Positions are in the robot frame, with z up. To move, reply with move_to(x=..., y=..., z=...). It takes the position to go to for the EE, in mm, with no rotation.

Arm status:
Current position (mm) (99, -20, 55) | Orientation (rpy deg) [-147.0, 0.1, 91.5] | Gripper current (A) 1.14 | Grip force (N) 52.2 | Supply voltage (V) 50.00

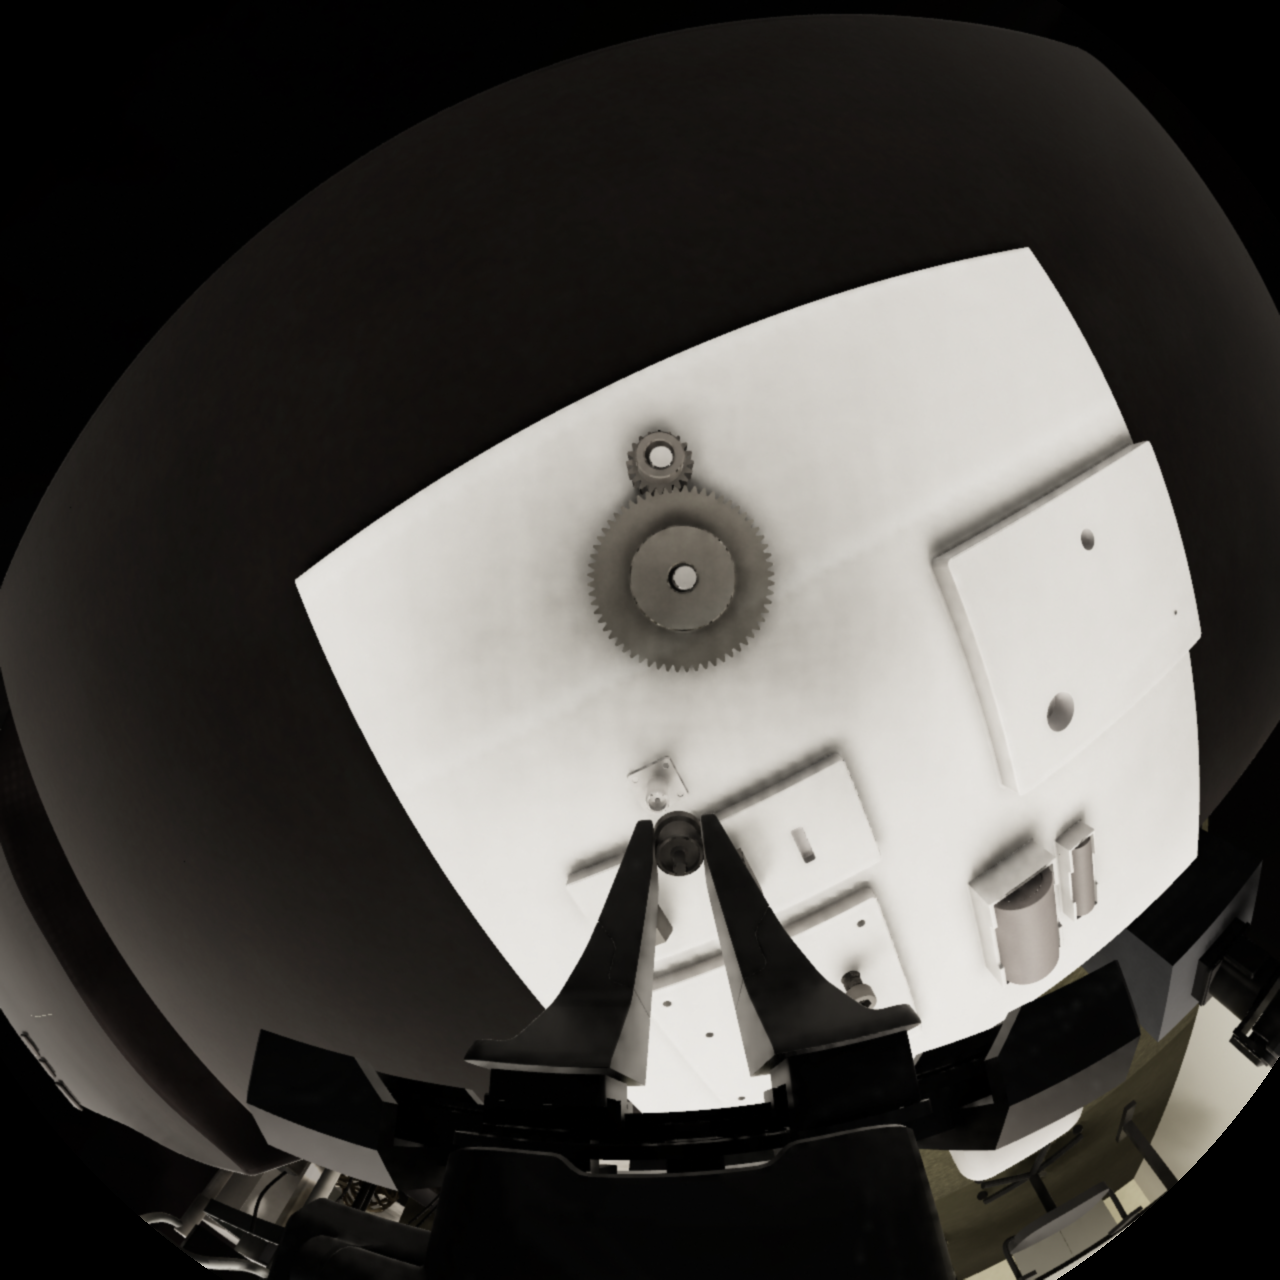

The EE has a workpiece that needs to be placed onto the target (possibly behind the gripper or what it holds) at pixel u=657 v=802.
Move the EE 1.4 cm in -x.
move_to(x=85, y=-20, z=55)
